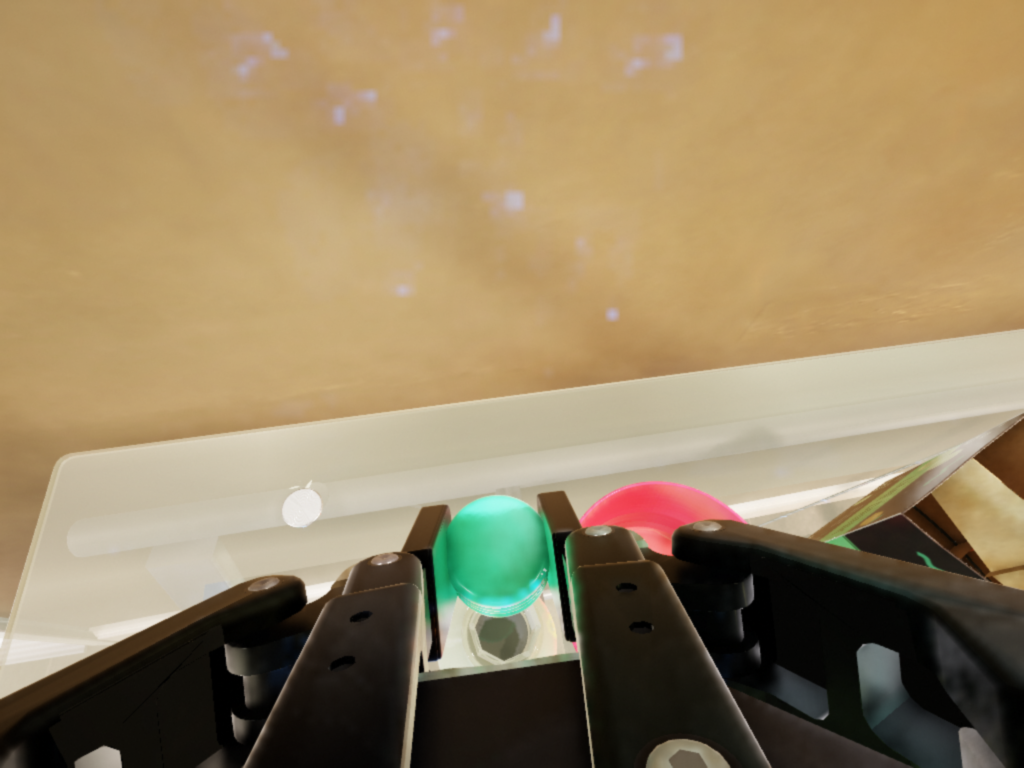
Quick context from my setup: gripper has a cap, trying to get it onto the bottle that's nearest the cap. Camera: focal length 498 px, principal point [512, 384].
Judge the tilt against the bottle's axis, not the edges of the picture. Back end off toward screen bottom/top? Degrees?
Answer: Toward screen top, 3°
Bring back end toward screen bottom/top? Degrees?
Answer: Toward screen bottom, 3°
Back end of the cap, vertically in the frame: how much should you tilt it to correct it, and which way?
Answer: 3°, down
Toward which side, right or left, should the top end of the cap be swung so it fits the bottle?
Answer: right
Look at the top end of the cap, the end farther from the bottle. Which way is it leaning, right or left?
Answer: Left
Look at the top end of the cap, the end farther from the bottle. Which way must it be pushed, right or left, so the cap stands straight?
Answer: Right
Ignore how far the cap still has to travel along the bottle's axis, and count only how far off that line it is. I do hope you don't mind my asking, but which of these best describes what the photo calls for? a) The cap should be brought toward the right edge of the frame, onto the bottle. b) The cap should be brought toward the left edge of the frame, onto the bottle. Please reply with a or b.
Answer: a
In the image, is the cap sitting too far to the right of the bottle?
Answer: No
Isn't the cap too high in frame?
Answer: Yes
